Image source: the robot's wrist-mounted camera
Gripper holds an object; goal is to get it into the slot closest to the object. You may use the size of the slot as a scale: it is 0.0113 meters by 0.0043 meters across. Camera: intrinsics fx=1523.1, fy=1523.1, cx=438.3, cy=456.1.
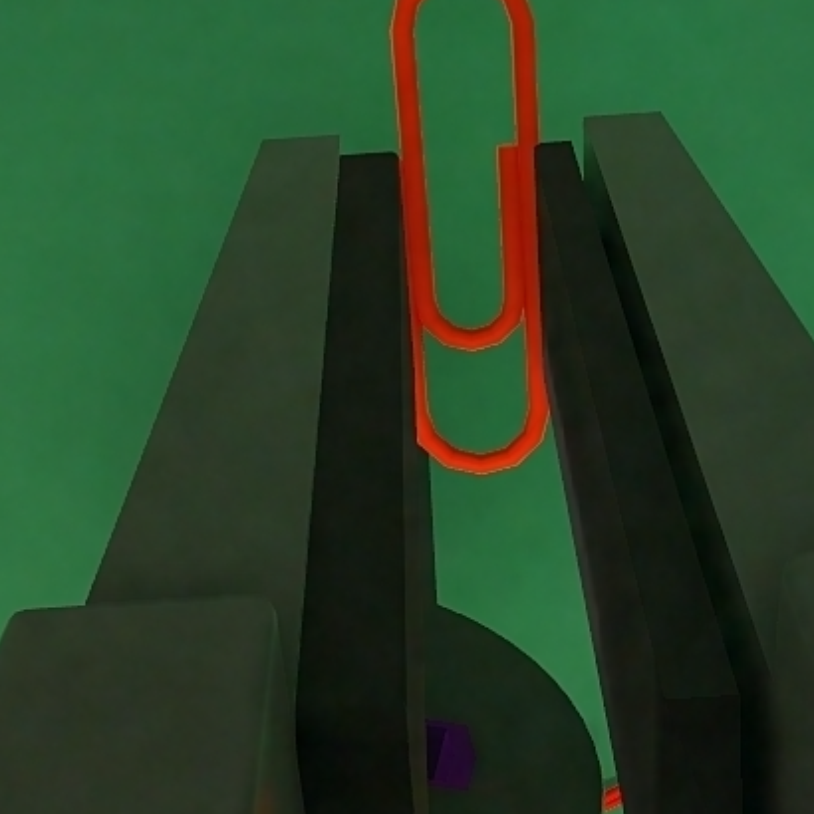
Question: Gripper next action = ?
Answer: Tilt the object's back end 16 deg to the right and 11 deg nearer to the camera, pivoting on its leading end. Twist it 6 deg anticlockwise, as seen from its back end. Move the object 3.7 mm to the left and 8.6 mm nearer to the camera. Then guide it straight in.

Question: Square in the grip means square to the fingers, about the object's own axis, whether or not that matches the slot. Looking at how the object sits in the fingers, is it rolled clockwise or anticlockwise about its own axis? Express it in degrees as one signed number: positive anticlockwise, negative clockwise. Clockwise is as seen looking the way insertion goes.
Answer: -7
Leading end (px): [482, 474]
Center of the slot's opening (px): [354, 741]
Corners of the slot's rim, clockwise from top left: [257, 700], [453, 729], [453, 782], [248, 753]
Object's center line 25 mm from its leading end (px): [452, 10]
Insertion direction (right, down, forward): [-0.18, 0.83, 0.53]
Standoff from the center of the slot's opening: 13.6 mm
